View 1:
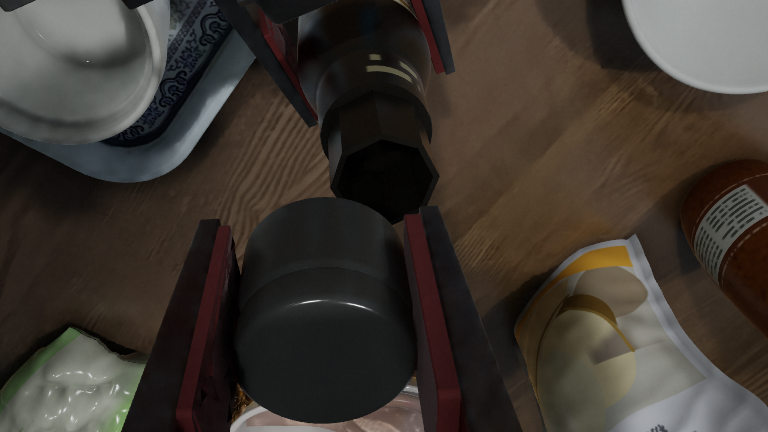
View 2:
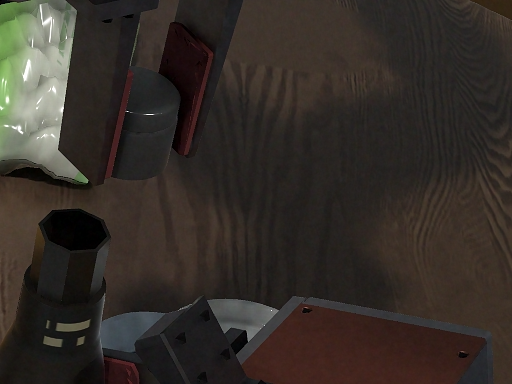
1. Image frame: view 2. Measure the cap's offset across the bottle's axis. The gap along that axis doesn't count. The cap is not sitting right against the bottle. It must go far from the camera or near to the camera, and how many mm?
Near to the camera, by 8.9 mm.
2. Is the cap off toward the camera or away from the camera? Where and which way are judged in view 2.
away from the camera
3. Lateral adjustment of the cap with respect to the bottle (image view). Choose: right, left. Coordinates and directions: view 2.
Left
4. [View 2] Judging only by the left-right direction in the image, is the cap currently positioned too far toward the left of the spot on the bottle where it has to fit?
No
